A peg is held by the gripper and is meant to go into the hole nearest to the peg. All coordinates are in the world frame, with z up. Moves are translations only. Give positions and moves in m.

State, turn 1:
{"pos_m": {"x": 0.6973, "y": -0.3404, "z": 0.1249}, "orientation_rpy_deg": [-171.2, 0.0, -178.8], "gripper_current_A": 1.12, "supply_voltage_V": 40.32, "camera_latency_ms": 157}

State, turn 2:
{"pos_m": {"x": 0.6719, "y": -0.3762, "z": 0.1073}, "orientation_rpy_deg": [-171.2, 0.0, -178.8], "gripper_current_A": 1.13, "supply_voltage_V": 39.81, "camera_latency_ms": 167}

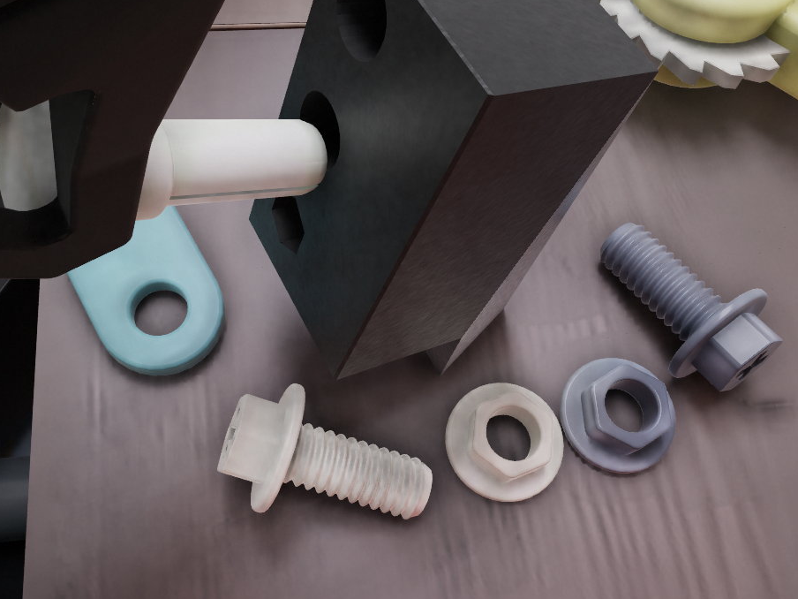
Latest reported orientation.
[-171.2, 0.0, -178.8]
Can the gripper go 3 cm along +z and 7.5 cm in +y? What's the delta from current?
{"x": 0.0000, "y": 0.0750, "z": 0.0300}
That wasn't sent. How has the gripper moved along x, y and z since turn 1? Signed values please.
{"x": -0.0254, "y": -0.0358, "z": -0.0176}
